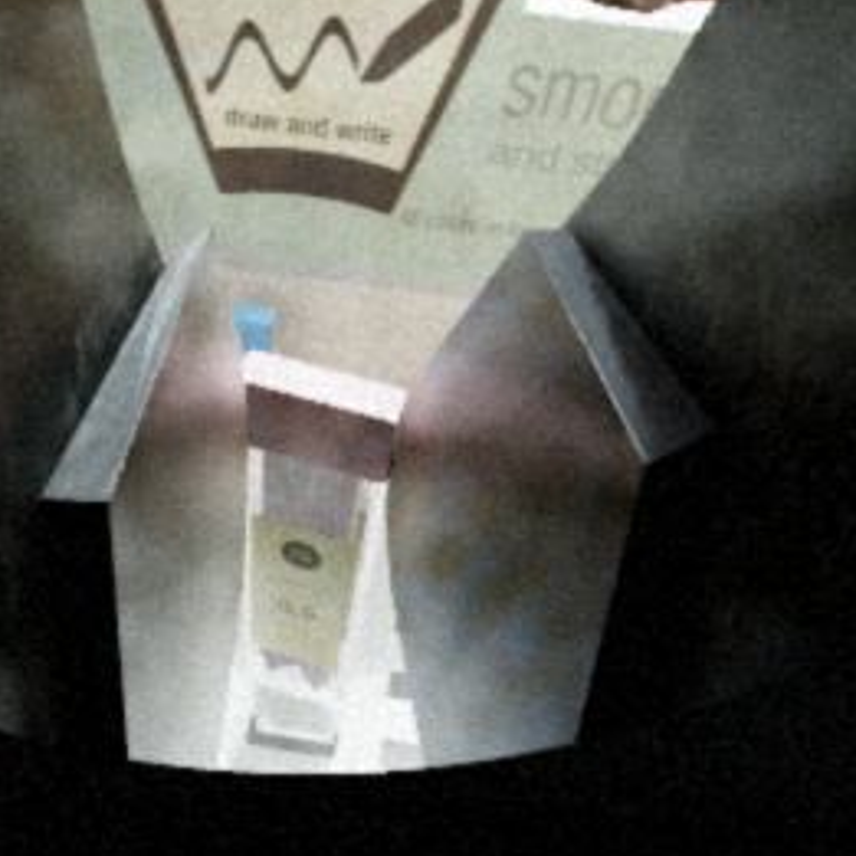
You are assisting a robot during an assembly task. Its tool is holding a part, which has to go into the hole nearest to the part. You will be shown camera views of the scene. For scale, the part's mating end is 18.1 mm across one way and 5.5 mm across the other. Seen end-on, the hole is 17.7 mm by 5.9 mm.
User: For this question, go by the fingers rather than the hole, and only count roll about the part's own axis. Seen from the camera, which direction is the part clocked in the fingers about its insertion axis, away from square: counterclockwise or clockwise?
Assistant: clockwise
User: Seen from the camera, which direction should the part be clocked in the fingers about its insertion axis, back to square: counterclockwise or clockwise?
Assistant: counterclockwise
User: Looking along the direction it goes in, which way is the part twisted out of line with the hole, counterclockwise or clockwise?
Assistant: It's twisted 9° clockwise out of line.
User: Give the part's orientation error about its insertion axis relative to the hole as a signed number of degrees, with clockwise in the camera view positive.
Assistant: 9°
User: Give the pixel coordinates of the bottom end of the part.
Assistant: [294, 682]
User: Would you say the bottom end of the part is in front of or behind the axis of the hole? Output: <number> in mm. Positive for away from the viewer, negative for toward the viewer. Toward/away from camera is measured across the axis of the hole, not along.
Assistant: 0
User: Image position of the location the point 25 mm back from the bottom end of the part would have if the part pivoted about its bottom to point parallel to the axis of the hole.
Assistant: [298, 618]
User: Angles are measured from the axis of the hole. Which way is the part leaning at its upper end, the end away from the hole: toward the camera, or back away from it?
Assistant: Back away from it
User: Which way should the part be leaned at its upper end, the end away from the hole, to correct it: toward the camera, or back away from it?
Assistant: Toward the camera
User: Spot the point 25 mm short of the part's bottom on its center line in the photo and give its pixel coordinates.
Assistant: [300, 609]
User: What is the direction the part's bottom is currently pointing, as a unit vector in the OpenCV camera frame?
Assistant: [-0.03, 0.63, 0.78]
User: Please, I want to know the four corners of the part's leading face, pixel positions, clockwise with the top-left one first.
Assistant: [250, 652], [349, 685], [340, 713], [238, 679]
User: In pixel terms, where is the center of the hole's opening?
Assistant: [292, 736]
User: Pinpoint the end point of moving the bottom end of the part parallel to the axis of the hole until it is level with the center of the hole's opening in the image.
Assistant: [290, 735]
